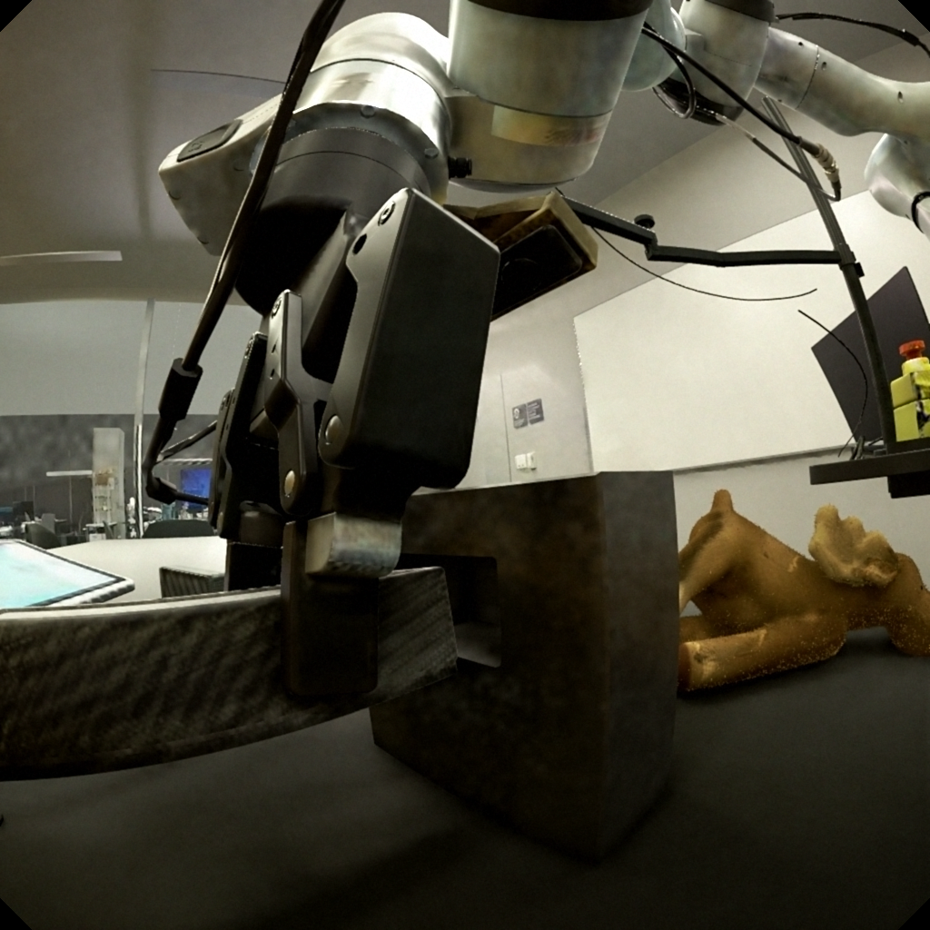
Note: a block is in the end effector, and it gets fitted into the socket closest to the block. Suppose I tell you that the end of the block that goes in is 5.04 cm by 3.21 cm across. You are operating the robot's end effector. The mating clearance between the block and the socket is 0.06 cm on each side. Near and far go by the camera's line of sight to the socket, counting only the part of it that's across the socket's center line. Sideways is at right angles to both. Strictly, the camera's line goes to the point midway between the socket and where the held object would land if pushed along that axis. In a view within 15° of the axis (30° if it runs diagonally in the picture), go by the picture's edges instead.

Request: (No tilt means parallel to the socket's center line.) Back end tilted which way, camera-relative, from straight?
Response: Toward the camera.
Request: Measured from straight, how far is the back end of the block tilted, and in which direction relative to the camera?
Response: 3°, toward the camera
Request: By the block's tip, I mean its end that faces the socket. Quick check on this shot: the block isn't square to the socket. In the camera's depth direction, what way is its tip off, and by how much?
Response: Away from the camera, 3°
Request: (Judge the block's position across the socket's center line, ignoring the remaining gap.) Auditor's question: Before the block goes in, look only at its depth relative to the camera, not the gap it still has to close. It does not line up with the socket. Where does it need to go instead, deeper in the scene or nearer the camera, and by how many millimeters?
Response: Nearer the camera, 9 mm
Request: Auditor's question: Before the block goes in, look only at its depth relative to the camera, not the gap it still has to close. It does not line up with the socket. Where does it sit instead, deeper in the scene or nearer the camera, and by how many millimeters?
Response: Deeper in the scene, 9 mm
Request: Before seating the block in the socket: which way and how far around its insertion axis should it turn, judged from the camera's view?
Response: clockwise 6°
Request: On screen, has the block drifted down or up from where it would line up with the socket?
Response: Down
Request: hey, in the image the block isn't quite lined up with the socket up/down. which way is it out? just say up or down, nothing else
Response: down
